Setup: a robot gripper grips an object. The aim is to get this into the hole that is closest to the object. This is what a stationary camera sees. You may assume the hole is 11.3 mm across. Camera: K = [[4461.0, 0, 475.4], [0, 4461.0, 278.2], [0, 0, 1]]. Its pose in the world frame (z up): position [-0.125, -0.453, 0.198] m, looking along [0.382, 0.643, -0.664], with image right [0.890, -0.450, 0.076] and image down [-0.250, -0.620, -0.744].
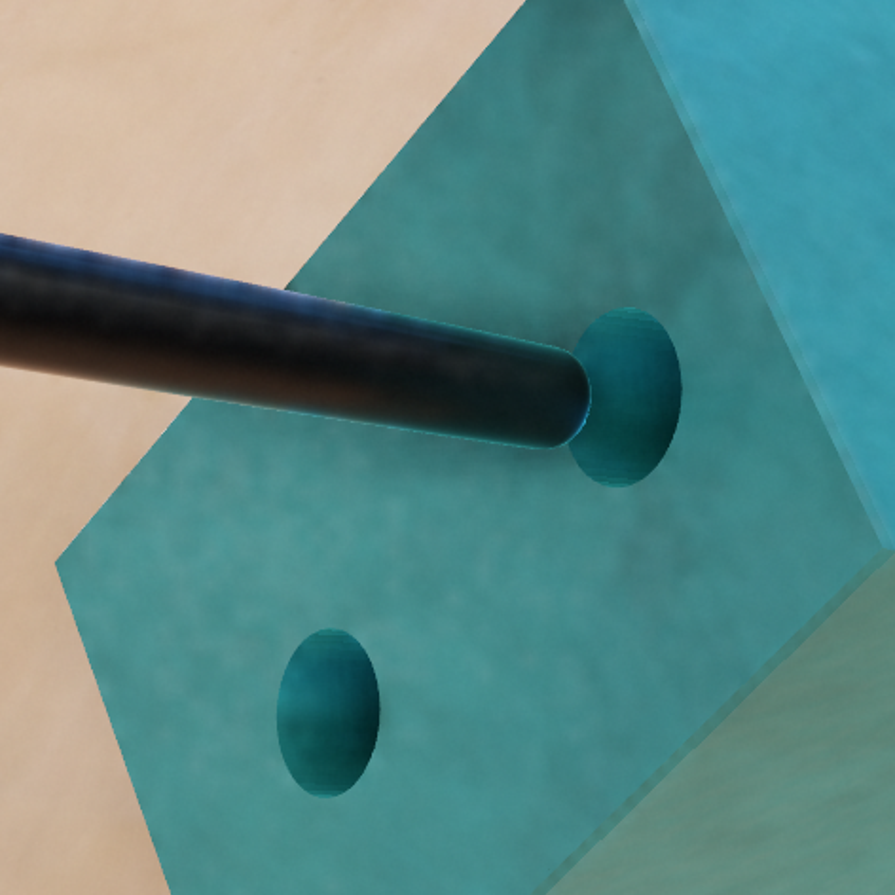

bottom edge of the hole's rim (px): (611,487)
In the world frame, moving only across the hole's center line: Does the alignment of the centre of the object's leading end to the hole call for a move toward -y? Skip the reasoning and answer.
yes
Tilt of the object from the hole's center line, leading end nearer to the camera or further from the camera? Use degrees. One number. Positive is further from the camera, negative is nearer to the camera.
2
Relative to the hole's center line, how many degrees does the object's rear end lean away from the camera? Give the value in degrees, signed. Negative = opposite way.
-2
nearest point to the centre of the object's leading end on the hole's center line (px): (597,394)
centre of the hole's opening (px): (620,397)
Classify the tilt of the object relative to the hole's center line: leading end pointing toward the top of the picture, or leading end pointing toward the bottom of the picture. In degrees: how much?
3° down
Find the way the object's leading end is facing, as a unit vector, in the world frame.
[0.87, 0.00, -0.49]
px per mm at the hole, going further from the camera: 10.5
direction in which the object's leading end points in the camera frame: [0.74, 0.15, 0.65]
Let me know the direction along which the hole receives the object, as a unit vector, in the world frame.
[0.90, 0.00, -0.43]
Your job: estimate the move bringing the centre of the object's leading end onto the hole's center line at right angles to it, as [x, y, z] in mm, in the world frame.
[0.9, -1.9, 1.9]
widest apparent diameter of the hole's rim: 181 px
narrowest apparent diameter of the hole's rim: 118 px
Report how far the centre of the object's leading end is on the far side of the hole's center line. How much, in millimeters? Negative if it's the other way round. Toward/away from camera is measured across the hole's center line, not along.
3
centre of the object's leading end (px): (567,401)
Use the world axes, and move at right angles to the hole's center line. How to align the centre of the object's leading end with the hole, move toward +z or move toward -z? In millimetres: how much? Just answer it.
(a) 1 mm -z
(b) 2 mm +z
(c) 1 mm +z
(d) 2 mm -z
b
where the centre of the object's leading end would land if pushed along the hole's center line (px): (591,404)
